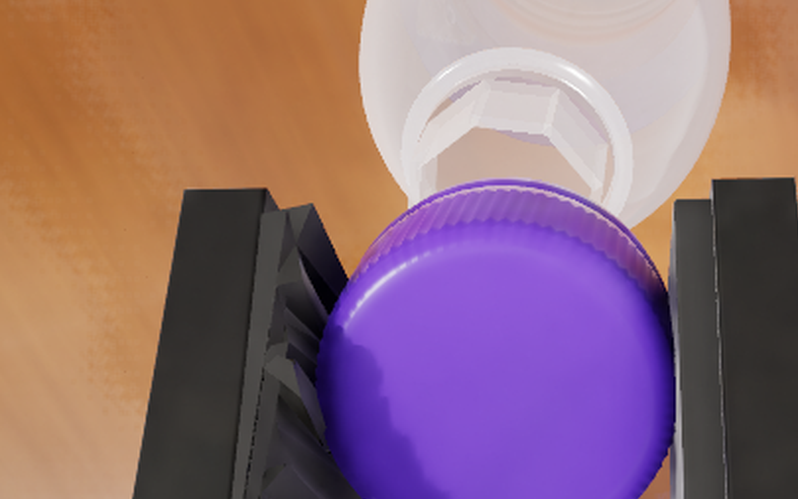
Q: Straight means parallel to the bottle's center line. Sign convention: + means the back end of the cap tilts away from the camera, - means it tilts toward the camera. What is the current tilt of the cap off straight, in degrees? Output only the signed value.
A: -10
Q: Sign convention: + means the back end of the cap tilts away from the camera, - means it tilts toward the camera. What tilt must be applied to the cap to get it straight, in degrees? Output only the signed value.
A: +10
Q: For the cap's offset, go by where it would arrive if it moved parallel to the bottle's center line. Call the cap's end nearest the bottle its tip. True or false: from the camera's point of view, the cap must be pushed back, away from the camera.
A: True
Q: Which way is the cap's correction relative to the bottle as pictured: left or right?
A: Left
